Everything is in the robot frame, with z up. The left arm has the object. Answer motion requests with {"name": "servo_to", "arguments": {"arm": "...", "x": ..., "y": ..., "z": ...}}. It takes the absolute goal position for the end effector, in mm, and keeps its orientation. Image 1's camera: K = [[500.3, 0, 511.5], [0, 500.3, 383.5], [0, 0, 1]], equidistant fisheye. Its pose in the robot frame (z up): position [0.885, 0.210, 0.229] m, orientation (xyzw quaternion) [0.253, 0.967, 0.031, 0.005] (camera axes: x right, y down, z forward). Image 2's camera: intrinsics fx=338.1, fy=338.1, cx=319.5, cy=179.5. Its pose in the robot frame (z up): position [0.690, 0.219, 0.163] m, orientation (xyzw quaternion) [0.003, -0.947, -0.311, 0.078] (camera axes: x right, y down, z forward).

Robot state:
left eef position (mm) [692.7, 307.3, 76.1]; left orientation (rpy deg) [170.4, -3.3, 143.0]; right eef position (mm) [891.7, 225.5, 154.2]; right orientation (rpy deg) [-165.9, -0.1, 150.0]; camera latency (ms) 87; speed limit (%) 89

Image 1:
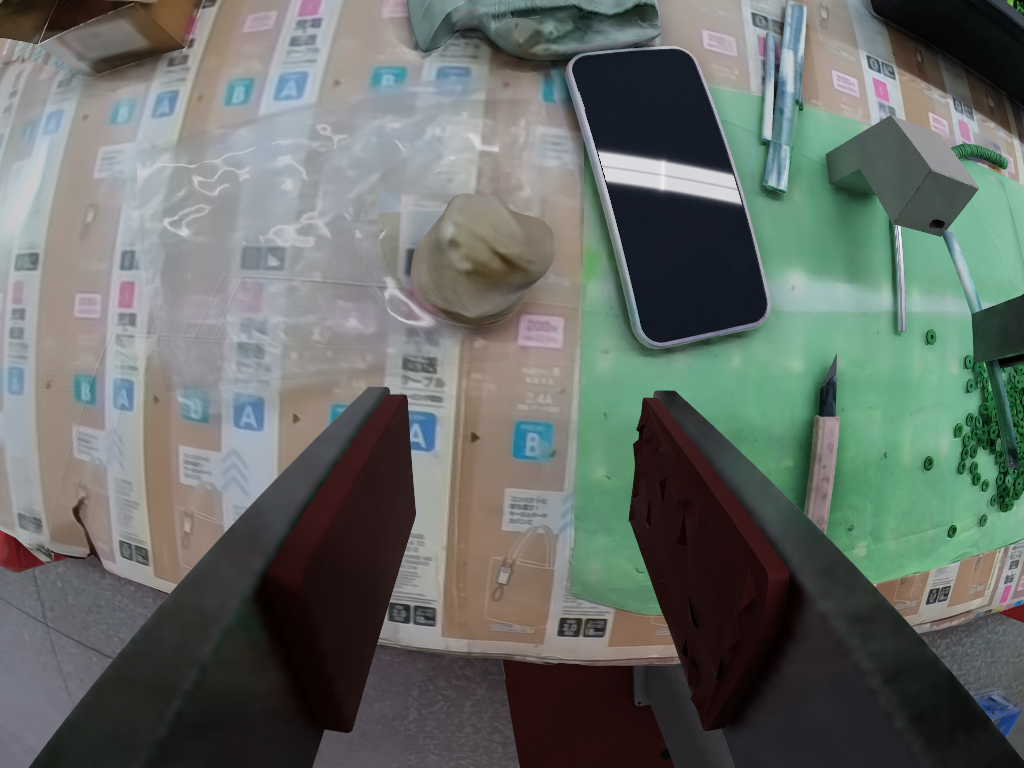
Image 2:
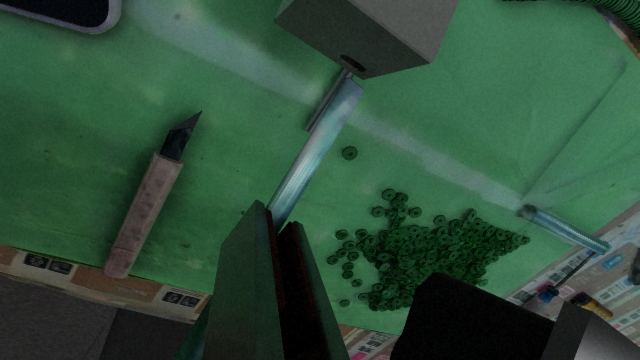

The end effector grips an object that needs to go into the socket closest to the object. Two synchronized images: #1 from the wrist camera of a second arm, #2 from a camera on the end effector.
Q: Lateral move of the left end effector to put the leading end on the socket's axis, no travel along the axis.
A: {"name": "servo_to", "arguments": {"arm": "left", "x": 696.3, "y": 305.8, "z": 75.2}}

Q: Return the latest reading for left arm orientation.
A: [170.4, -3.3, 143.0]
